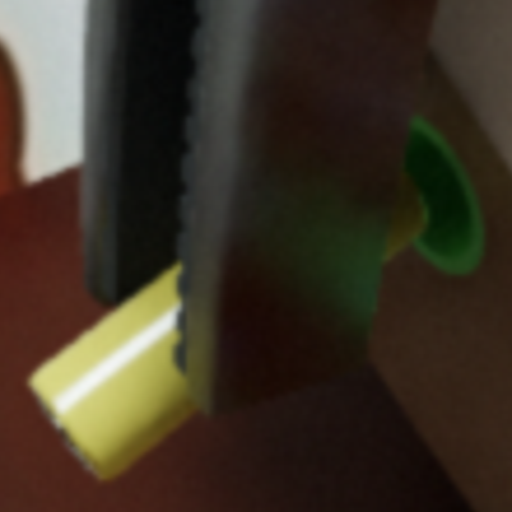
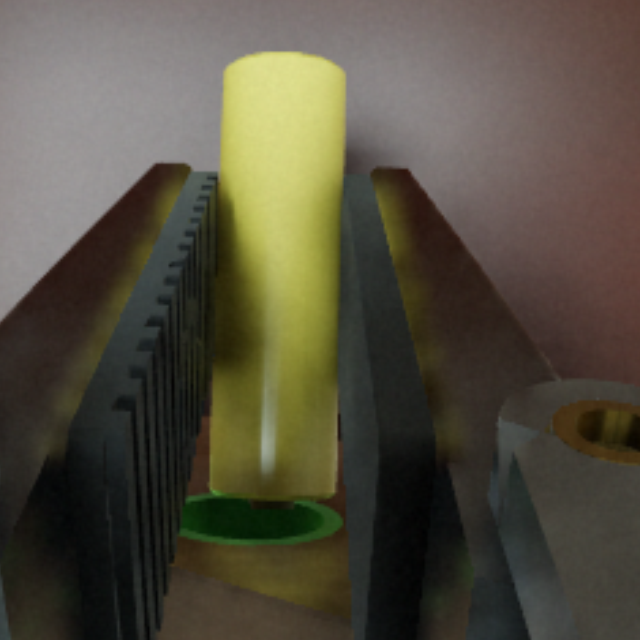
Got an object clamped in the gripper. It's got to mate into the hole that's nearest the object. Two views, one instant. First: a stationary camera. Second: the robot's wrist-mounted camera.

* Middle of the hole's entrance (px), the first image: (426, 193)
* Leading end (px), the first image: (400, 175)
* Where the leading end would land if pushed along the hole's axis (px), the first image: (411, 170)
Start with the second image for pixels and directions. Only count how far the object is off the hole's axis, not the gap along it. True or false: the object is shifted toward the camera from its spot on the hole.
True
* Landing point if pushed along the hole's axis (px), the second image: (271, 522)
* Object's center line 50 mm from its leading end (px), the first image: (64, 434)
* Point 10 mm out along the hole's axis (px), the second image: (250, 429)
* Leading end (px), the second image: (272, 508)
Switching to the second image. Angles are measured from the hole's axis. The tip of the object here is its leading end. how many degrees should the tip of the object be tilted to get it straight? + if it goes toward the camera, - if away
-11°
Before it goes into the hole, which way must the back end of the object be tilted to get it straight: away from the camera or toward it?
The back end must be tilted 11° toward the camera.
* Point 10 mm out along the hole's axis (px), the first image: (359, 228)
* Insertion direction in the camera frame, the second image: [-0.04, 0.98, 0.19]
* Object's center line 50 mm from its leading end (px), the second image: (285, 69)
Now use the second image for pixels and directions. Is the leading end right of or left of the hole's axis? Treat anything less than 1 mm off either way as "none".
Right
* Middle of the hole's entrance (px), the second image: (247, 516)
